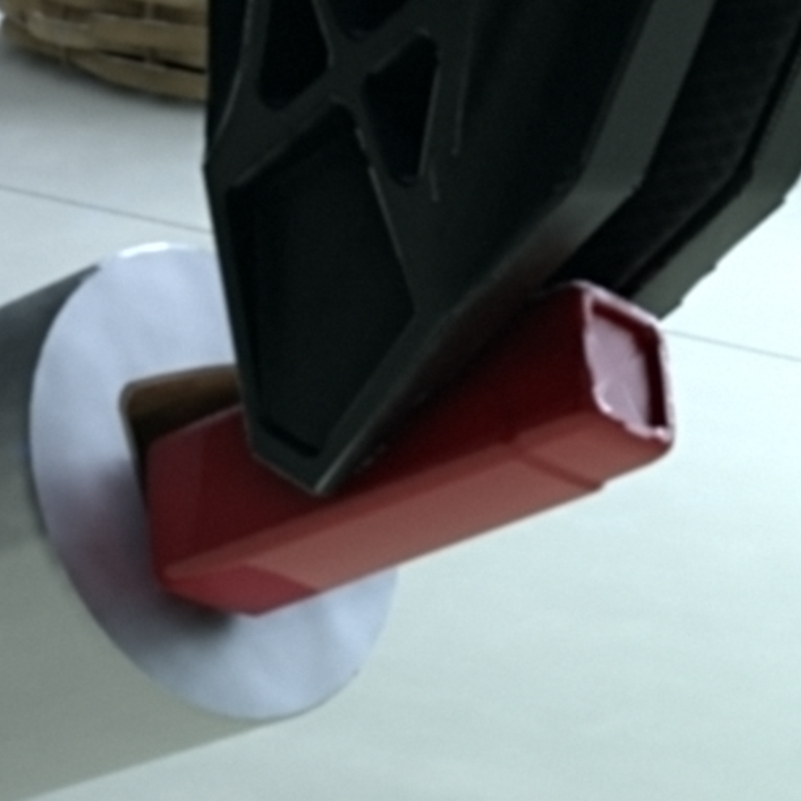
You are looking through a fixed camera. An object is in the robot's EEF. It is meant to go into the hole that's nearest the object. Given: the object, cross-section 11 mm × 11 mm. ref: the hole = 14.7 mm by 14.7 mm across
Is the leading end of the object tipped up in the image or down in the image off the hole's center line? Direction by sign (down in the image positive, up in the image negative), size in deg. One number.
1

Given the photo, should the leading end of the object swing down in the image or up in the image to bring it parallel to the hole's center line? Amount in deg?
Up, 1°

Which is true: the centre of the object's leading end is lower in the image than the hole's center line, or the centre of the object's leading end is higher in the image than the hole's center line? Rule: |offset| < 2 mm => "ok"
Lower

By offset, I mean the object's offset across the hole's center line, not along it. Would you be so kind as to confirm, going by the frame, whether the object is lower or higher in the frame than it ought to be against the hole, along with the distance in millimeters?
Lower, 3 mm

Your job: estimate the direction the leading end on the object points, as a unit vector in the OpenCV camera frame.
[-0.84, 0.31, 0.45]

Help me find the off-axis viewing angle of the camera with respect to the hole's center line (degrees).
46°

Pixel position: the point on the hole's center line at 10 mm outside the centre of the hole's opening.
[329, 440]

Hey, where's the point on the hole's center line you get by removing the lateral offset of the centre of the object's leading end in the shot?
[238, 474]

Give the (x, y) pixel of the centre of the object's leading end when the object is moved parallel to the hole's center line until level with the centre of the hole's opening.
[192, 534]

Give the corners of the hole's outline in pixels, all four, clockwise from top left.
[116, 389], [270, 363], [330, 564], [179, 602]

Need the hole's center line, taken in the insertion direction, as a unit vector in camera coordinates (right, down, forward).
[-0.79, 0.27, 0.55]

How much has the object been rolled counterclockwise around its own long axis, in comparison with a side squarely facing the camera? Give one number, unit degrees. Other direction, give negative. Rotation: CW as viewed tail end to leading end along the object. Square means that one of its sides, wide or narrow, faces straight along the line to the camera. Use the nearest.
-28

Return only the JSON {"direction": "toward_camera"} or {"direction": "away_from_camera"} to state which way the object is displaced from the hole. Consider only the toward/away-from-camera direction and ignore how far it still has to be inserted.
{"direction": "toward_camera"}

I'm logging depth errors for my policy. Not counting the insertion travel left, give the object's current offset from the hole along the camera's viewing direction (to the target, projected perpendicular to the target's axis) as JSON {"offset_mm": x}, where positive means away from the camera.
{"offset_mm": -5}

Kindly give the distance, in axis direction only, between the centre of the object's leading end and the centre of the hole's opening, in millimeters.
1 mm

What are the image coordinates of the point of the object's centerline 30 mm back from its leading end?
[564, 390]

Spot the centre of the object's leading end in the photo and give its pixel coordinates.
[204, 530]

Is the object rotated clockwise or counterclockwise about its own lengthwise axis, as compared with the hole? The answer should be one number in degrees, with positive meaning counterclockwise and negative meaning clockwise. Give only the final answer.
-22

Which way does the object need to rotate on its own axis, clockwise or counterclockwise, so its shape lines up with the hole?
Counterclockwise

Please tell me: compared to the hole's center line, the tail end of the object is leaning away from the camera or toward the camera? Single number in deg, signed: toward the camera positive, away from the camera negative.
-6

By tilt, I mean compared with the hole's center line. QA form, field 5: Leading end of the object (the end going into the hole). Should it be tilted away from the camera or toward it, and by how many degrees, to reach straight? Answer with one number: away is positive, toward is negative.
6°
